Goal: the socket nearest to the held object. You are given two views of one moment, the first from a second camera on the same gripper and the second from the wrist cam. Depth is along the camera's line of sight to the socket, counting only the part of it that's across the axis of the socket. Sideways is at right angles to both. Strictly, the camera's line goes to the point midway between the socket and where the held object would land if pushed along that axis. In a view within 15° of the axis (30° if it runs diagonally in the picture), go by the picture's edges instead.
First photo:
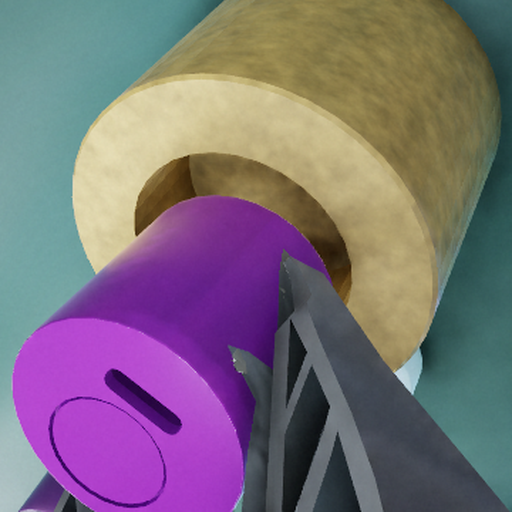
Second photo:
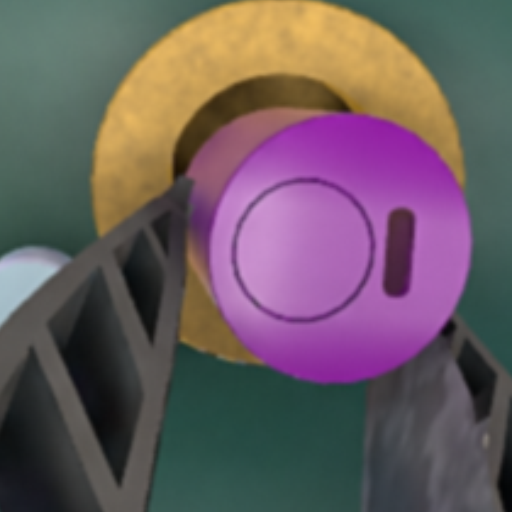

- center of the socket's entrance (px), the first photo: (237,255)
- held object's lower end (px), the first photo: (234,290)
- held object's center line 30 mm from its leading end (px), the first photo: (120,432)
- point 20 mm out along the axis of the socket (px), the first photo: (170,352)
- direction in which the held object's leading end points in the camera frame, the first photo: [0.46, -0.43, 0.78]
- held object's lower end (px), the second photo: (281,212)
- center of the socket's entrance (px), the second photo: (281,188)
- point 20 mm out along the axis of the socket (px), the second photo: (294,216)
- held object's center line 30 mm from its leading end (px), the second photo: (346,252)
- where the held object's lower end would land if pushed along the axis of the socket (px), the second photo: (278,204)
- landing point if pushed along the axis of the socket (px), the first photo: (250,266)
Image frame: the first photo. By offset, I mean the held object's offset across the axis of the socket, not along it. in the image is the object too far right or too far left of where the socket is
too far right
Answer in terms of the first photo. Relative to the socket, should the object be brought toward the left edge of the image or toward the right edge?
It should be brought toward the left edge.
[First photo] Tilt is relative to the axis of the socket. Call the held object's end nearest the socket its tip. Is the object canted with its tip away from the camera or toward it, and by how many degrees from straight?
Tip away from the camera, 8°
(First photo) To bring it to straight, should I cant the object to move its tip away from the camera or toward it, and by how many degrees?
Tip toward the camera, 8°
